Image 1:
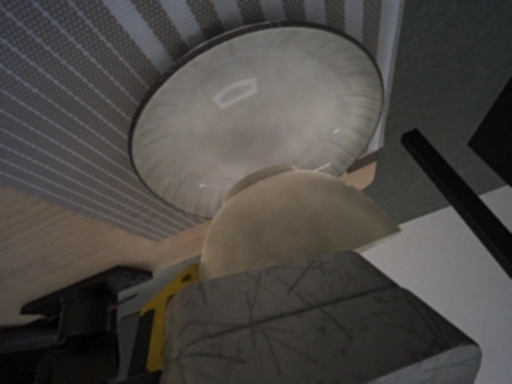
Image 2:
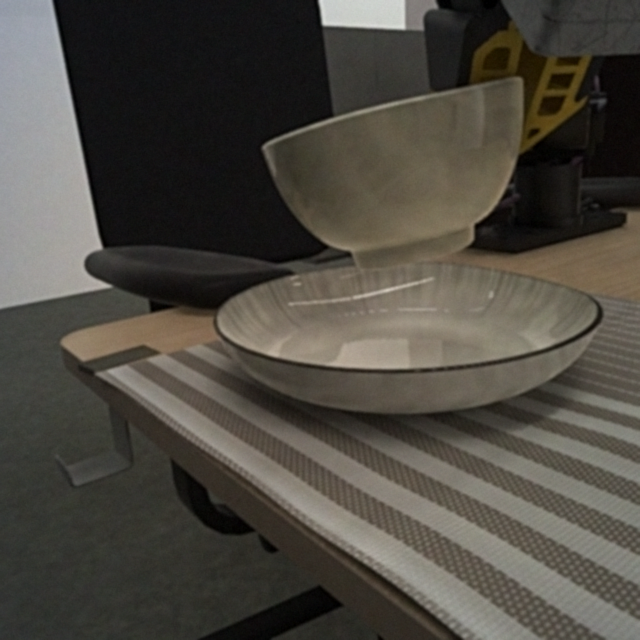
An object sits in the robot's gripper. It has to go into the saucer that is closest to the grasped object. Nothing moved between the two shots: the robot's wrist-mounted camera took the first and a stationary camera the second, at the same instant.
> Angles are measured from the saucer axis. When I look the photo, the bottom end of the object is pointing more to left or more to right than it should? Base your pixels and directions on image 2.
right

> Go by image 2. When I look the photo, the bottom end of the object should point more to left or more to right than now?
left

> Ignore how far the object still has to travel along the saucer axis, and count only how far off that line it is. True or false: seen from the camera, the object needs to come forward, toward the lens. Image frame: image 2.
True

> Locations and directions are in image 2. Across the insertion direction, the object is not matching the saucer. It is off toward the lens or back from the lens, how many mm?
Back from the lens, 6.7 mm.

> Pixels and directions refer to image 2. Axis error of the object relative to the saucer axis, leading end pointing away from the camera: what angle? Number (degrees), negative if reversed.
-3

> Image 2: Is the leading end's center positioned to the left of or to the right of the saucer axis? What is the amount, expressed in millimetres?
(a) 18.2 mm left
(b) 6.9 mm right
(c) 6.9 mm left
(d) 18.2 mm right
b

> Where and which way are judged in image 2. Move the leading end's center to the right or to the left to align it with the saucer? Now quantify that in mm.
6.9 mm left
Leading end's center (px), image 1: [260, 187]
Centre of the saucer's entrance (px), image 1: [264, 158]
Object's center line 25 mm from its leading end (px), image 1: [275, 218]
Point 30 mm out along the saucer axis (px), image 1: [275, 190]
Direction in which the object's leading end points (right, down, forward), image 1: [-0.39, -0.83, 0.40]
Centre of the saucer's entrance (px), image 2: [400, 305]
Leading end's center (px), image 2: [414, 255]
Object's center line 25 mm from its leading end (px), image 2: [403, 204]
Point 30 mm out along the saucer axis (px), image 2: [399, 244]
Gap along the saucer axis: 23.3 mm
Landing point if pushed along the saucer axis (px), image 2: [414, 301]
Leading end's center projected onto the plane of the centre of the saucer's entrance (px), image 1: [252, 163]

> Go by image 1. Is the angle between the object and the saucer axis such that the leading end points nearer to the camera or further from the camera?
Nearer

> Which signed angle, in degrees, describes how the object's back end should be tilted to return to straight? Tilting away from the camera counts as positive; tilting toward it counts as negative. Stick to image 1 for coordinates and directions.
-9°

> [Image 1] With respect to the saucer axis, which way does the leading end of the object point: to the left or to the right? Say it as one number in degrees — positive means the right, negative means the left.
-7

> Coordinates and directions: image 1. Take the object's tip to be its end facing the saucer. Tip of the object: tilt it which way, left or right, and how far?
7° to the right
